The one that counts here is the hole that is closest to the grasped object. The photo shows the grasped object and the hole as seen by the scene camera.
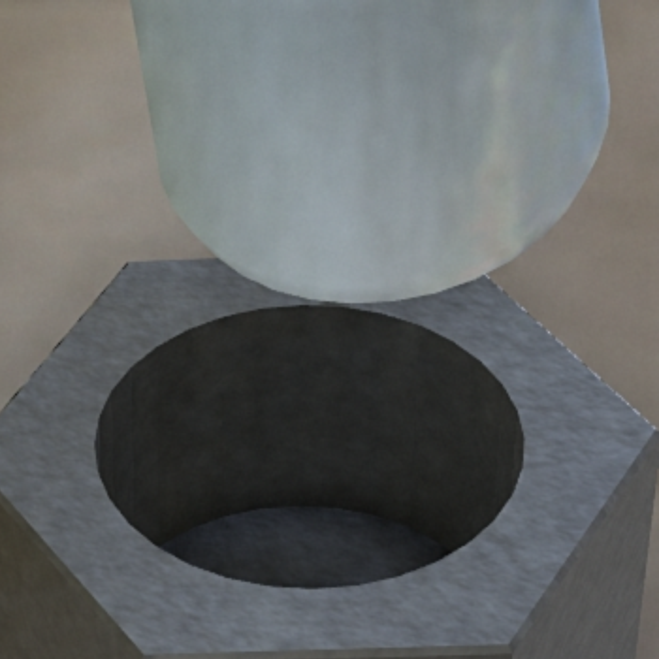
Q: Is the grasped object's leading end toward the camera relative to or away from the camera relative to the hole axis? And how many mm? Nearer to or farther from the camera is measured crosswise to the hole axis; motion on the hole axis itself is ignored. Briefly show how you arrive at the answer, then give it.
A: Leading end at (384, 154), hole at (307, 441)
Gap along the axis ≈ 32.3 mm
Pushed straight in, it lands at (371, 449)
Its miss has a component of 6.4 px toward the camera
Scale that way ≈ 7.57 px/mm
Offset = 6.4 / 7.57 = 0.8 mm
So: Toward, 0.8 mm

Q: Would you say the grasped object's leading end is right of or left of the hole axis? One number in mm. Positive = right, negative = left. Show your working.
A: Leading end at (384, 154), hole at (307, 441)
Gap along the axis ≈ 32.3 mm
Pushed straight in, it lands at (371, 449)
Its miss has a component of 64.4 px right
Scale that way ≈ 11.48 px/mm
Offset = 64.4 / 11.48 = 5.6 mm
So: 5.6

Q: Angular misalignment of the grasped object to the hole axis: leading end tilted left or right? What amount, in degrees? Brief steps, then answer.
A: Leading end at (384, 154)
10 mm back along its center line: (371, 64)
If it were straight, that would be at (389, 54)
The difference has a component of 17.7 px left
At about 12.72 px/mm, that's 17.7 / 12.72 = 1.4 mm
Its upper end leans asin(1.4 / 10) = 8° that way, so its leading end points right
So: Right, 8°

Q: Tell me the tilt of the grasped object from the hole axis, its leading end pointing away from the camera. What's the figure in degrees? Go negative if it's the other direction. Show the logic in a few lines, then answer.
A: If it were straight, the grasped object would be seen about 53° from end-on
It's seen about 47° from end-on
Its upper end leans 53 - 47 = 6° toward the camera, so its leading end points away from the camera
So: 6
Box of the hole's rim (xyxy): [95, 305, 523, 588]
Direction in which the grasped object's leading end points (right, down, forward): [0.25, 0.61, 0.75]
